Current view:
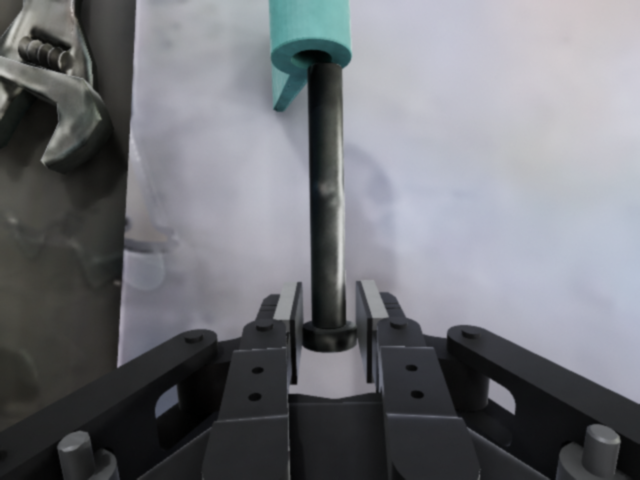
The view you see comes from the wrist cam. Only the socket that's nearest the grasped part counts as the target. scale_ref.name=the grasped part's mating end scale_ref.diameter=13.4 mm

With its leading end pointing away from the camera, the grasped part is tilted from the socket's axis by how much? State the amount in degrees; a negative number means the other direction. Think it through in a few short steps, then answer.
If it were straight, the grasped part would be seen about 65° from end-on
It's seen about 70° from end-on
Its rear end leans 70 - 65 = 5° away from the camera, so its leading end points towards the camera
=> -5

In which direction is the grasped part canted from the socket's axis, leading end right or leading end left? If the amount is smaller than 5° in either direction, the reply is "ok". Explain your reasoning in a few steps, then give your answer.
Leading end at (324, 68)
50 mm back along its center line: (327, 200)
If it were straight, that would be at (330, 199)
The difference has a component of 3.1 px left
At about 2.64 px/mm, that's 3.1 / 2.64 = 1.2 mm
Its rear end leans asin(1.2 / 50) = 1° that way, so its leading end points right
=> ok

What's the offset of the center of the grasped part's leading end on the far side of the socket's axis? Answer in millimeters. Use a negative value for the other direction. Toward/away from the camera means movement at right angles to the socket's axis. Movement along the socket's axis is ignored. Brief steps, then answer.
Leading end at (324, 68), socket at (311, 59)
Gap along the axis ≈ 1.6 mm
Pushed straight in, it lands at (324, 64)
Its miss has a component of 4.9 px away from the camera
Scale that way ≈ 1.26 px/mm
Offset = 4.9 / 1.26 = 3.9 mm
=> 3.9
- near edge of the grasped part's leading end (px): (324, 61)
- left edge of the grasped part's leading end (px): (307, 68)
